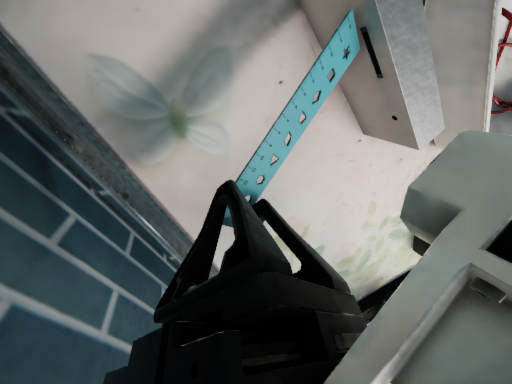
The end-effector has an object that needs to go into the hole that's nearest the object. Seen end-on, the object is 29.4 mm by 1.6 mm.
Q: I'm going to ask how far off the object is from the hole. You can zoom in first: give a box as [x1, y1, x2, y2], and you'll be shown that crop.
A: [230, 0, 420, 190]
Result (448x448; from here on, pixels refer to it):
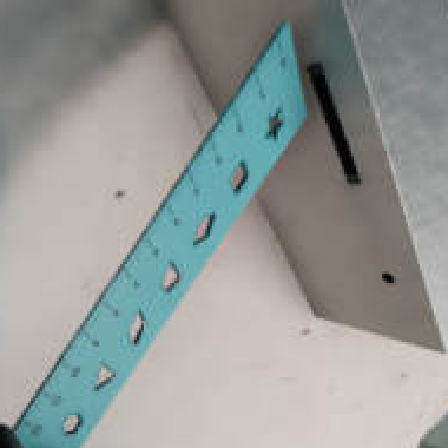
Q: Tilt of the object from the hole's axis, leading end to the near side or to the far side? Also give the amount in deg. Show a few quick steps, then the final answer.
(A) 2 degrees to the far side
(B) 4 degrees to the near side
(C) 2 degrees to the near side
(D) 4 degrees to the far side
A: If it were straight, the object would be seen about 55° from end-on
It's seen about 51° from end-on
Its back end leans 55 - 51 = 4° to the near side, so its leading end points to the far side
So: D
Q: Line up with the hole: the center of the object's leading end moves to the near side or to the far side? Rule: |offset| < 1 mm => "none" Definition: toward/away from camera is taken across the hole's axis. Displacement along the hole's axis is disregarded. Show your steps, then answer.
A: Leading end at [296, 71], hole at [335, 128]
Gap along the axis ≈ 3.4 mm
Pushed straight in, it lands at [305, 61]
Its miss has a component of 18.7 px to the near side
Scale that way ≈ 2.7 px/mm
Offset = 18.7 / 2.7 = 6.9 mm
So: Far side
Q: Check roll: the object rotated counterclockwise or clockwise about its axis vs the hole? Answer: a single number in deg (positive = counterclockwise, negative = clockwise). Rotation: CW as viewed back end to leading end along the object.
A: -19
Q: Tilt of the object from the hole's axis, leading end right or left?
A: Left
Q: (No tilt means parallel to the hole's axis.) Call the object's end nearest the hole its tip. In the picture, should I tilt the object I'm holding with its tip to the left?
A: No
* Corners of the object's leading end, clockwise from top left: [283, 18], [289, 18], [307, 115], [302, 115]
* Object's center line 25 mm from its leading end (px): [244, 148]
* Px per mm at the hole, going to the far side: 2.5
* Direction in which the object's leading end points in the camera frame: [0.56, -0.83, -0.08]
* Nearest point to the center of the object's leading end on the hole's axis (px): [326, 137]
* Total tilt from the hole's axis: 11 degrees
